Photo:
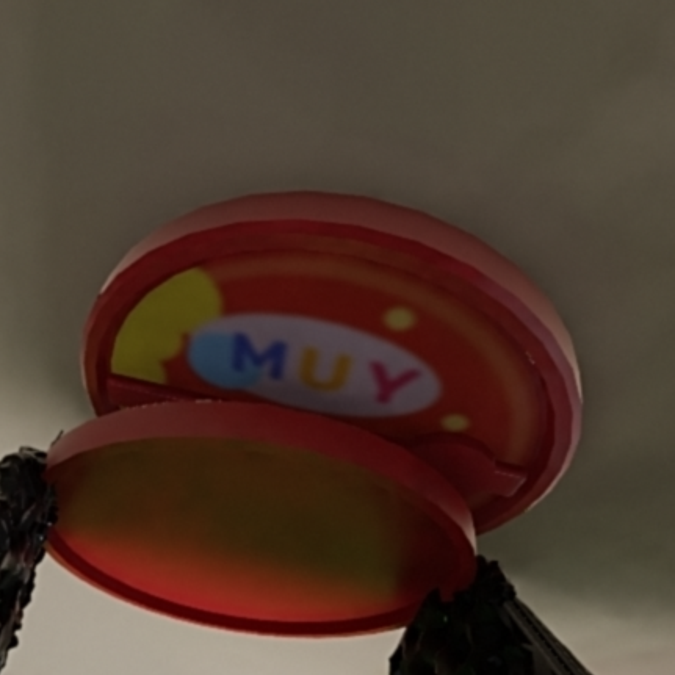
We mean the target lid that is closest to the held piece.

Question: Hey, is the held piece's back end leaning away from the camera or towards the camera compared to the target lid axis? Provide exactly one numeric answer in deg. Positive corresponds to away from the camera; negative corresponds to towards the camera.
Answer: 1

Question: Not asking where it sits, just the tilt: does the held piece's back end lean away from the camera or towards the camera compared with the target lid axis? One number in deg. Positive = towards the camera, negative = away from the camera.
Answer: -1

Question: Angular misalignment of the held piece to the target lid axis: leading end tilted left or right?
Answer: Left

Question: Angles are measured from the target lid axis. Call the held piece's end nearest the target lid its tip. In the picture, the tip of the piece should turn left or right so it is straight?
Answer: right

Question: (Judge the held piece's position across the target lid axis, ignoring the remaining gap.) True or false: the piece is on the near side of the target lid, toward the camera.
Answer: False

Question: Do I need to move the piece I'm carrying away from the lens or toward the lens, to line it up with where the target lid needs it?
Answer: I need to move it toward the lens.

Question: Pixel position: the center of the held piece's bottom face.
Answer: (246, 531)

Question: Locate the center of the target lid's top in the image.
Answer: (304, 439)

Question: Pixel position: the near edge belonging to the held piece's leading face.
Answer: (273, 400)

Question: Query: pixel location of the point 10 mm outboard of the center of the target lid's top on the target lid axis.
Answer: (285, 520)

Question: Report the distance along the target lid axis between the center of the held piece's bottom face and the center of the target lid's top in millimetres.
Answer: 5.3 mm

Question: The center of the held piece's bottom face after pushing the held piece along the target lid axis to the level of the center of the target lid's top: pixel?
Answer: (256, 494)
